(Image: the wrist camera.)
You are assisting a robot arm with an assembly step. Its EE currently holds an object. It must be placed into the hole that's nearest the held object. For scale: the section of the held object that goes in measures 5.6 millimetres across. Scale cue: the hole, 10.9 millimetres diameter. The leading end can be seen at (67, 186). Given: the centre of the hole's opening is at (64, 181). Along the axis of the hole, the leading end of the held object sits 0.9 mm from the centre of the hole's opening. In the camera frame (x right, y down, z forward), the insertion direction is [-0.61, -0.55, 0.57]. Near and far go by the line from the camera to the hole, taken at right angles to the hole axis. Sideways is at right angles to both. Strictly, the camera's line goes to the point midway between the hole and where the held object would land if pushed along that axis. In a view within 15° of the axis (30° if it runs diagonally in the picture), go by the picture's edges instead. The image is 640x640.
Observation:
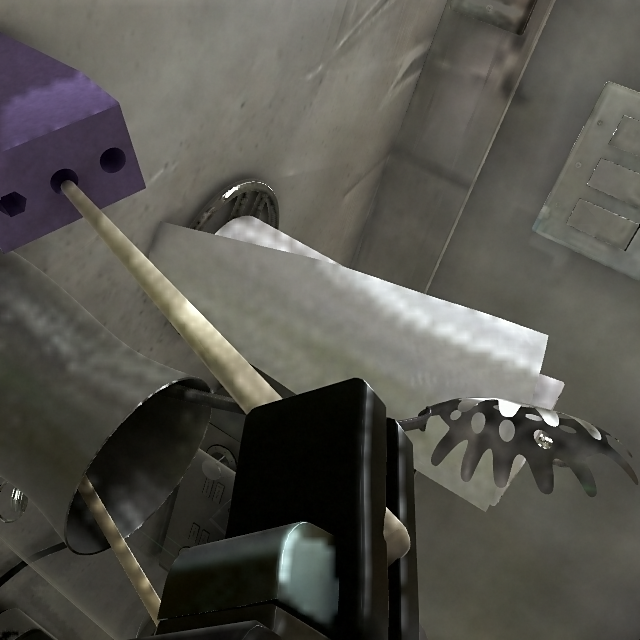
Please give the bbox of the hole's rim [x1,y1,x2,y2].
[50, 168, 78, 194]
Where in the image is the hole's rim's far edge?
(73, 191)
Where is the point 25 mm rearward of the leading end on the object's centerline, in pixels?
(80, 201)
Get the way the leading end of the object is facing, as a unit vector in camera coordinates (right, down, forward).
[-0.49, -0.37, 0.79]
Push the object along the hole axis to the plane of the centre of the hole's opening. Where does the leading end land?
(66, 185)
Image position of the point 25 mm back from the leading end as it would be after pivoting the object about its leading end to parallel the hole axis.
(94, 215)
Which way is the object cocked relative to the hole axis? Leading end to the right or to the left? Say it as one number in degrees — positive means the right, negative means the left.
0
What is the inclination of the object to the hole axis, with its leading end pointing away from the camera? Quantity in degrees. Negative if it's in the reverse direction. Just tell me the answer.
17
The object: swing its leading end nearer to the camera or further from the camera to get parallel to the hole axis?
Nearer
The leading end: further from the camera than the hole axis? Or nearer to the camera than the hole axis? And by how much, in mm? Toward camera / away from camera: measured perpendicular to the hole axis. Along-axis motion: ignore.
1.7 mm further
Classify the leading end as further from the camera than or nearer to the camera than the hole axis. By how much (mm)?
1.7 mm further
